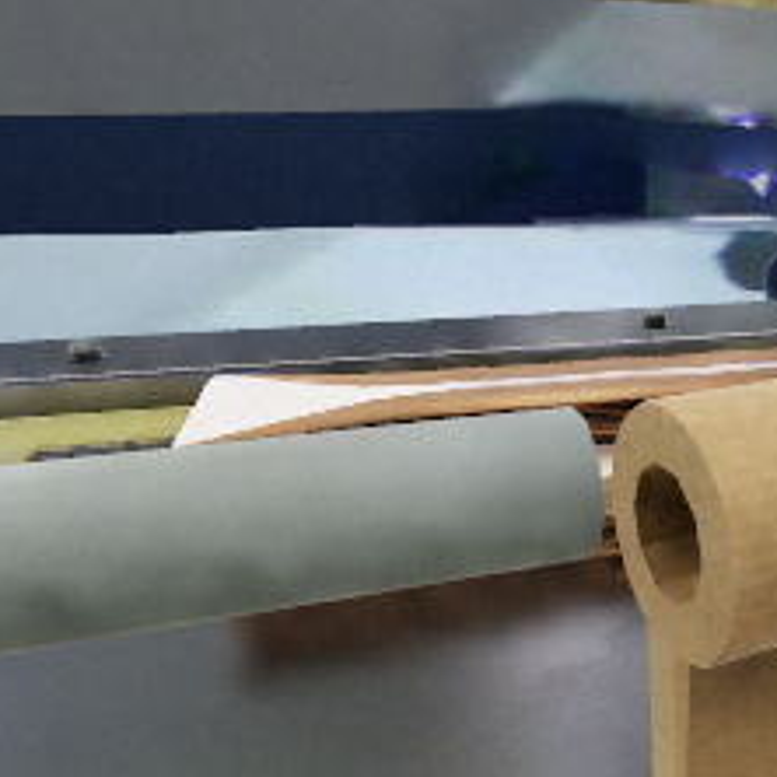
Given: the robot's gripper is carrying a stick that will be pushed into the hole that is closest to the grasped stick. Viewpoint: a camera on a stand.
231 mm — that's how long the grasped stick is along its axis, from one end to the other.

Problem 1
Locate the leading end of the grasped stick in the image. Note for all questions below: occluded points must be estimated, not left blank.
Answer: (580, 482)
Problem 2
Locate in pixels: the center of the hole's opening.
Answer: (665, 533)
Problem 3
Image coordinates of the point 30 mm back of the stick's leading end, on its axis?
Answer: (187, 535)
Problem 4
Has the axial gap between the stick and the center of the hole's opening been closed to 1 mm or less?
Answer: No
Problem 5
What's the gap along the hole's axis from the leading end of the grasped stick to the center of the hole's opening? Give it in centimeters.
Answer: 0.9 cm
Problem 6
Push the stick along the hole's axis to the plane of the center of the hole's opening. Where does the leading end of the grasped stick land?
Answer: (673, 464)
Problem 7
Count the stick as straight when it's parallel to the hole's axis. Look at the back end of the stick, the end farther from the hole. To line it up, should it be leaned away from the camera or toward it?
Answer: Toward it
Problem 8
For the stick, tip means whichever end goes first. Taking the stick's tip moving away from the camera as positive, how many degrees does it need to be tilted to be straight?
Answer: 3°
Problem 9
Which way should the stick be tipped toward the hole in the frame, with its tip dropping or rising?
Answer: rising
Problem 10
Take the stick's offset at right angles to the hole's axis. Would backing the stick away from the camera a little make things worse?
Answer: No
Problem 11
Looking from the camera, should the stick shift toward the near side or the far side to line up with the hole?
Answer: Far side
